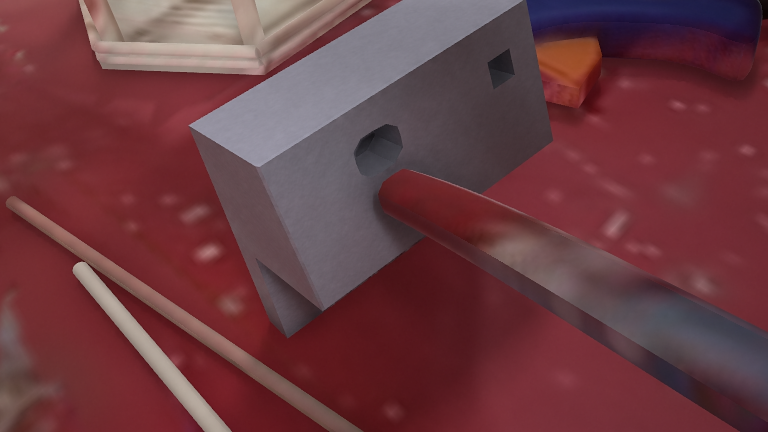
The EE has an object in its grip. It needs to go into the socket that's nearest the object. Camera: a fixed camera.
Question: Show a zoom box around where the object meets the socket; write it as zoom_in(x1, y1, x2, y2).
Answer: zoom_in(300, 80, 550, 330)
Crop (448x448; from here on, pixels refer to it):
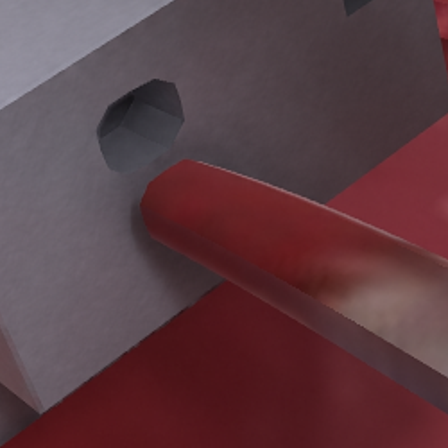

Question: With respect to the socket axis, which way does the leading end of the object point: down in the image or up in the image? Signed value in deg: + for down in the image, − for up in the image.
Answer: 0

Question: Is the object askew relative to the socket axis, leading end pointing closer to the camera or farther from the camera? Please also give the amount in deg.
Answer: 0 deg

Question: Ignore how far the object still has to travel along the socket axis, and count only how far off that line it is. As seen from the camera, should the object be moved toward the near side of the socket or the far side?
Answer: near

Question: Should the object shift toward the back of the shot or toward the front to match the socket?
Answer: Toward the front

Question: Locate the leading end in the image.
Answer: x=175, y=198

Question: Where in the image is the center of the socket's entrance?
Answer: x=141, y=126

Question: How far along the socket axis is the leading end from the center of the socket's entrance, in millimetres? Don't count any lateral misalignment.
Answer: 5.7 mm

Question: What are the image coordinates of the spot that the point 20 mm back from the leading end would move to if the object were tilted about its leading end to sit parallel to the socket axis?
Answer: x=294, y=259

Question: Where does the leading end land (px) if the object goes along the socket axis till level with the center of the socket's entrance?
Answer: x=145, y=183

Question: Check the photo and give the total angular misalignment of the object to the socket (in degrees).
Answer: 0
